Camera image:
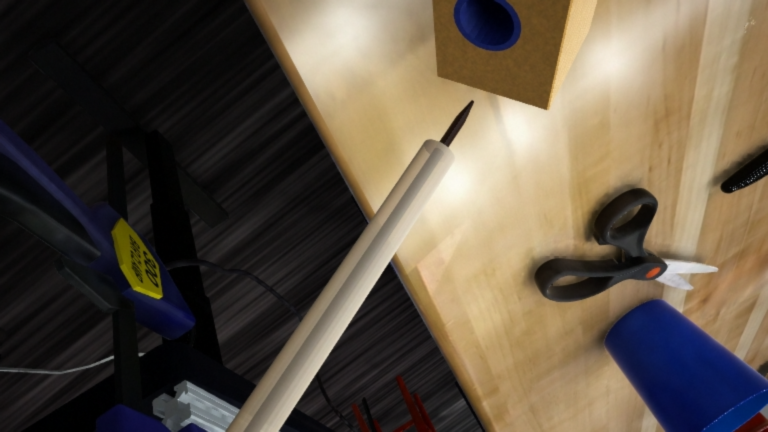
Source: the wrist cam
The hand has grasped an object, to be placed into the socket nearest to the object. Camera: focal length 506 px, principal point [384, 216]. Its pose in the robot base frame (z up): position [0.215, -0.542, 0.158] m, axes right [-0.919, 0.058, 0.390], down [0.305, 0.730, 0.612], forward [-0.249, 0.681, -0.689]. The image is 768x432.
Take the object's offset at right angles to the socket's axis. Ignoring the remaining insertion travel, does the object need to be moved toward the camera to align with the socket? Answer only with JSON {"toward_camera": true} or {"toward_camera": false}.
{"toward_camera": true}

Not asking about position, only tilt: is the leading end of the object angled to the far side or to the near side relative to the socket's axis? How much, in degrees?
2° to the near side

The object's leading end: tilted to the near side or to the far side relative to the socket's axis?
Near side

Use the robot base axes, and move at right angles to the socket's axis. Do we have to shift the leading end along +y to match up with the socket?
No

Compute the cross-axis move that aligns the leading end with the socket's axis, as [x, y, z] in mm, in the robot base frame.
[4.1, -10.2, 0.1]

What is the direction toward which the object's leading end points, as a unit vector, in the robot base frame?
[-0.81, -0.33, -0.49]

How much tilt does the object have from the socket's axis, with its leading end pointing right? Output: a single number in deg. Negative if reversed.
+3
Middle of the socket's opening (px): [486, 22]
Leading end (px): [472, 101]
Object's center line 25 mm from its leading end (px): [418, 181]
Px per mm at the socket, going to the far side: 3.2
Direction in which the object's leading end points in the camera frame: [0.53, -0.78, 0.31]
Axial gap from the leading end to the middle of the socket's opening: 14.5 mm
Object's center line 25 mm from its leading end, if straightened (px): [425, 183]
